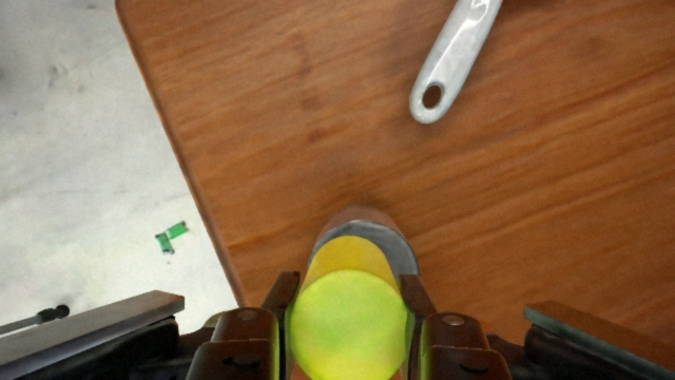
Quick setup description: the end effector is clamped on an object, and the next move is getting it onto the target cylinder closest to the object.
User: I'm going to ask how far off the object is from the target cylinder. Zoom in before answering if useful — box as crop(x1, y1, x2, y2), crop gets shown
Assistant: crop(260, 130, 510, 380)
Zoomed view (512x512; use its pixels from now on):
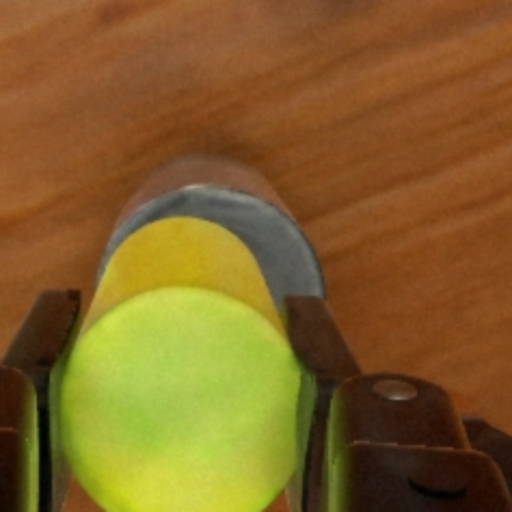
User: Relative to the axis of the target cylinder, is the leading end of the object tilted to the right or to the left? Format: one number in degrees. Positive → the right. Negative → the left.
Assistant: 0
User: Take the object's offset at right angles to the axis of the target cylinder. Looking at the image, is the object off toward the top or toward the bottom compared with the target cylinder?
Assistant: It's off toward the top of the image.
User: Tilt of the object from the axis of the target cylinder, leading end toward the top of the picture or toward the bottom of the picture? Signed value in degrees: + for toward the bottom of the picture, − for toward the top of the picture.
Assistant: 1
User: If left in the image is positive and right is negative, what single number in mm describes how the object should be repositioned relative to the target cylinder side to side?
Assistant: -5.1 mm
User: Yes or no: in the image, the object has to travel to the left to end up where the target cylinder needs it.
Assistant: No
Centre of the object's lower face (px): x=182, y=297
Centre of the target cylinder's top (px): x=210, y=302
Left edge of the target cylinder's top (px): x=93, y=301
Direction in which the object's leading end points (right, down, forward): [0.03, -0.04, 1.00]
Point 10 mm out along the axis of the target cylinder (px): x=211, y=316
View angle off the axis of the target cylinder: 15°
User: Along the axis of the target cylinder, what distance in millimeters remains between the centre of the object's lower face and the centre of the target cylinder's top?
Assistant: Can't tell exactly when looking along the axis: about 0 to 11 mm. A side view would settle it.
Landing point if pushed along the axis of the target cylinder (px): x=182, y=290
